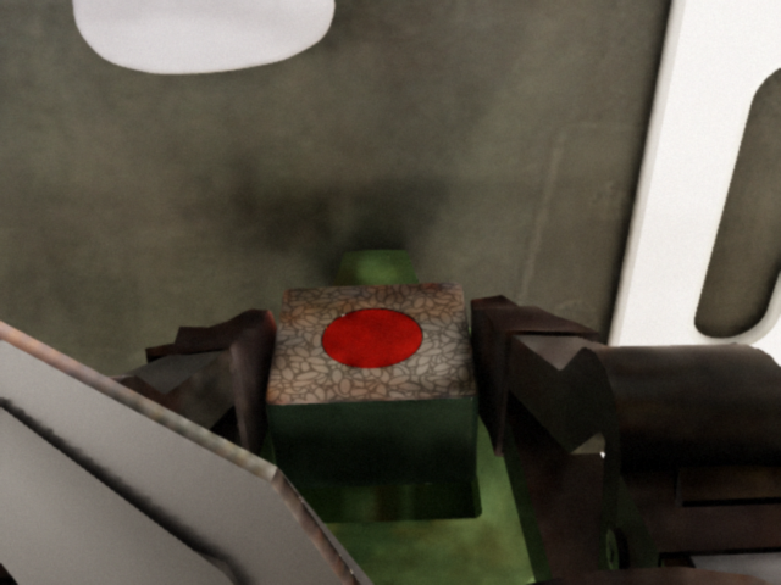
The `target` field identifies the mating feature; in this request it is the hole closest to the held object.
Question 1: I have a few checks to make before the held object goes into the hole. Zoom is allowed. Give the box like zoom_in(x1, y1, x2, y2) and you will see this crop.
zoom_in(190, 215, 560, 585)
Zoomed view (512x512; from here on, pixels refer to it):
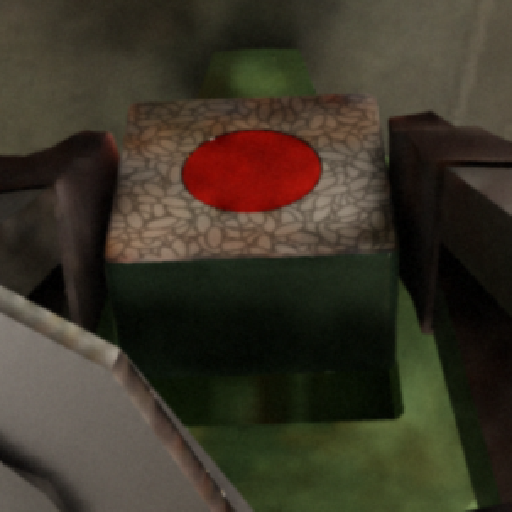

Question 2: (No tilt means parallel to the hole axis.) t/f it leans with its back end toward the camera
false

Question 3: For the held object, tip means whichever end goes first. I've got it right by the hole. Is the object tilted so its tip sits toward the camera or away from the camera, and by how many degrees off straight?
Tip toward the camera, 4°

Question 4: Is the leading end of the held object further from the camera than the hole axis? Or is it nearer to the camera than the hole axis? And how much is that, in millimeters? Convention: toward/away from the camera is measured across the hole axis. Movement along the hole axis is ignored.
4 mm further

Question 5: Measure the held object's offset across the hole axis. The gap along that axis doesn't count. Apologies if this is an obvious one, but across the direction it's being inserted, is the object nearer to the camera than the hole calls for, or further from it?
further

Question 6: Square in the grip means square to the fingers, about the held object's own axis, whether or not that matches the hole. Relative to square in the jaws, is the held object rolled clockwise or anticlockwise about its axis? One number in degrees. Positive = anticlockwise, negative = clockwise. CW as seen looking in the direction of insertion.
-1

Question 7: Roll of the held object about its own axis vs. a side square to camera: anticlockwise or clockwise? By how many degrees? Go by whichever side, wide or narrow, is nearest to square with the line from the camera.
2 degrees clockwise

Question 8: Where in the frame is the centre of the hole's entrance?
(259, 316)

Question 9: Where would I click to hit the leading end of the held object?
(258, 284)

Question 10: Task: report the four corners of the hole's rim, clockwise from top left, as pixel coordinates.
(137, 230), (379, 221), (405, 419), (116, 429)

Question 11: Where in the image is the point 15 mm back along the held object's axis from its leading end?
(253, 201)

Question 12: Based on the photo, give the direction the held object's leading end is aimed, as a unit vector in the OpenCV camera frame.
[0.04, 0.84, 0.54]

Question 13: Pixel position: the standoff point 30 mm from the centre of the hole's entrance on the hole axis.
(250, 153)

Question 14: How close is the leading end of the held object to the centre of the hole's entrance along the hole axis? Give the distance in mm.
2 mm

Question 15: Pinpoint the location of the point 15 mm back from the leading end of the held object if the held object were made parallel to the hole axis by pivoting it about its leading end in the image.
(254, 206)

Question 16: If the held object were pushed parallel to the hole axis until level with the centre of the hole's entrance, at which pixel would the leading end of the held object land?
(259, 294)

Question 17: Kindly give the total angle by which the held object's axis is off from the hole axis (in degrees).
4

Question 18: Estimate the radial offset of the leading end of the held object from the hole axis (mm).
4
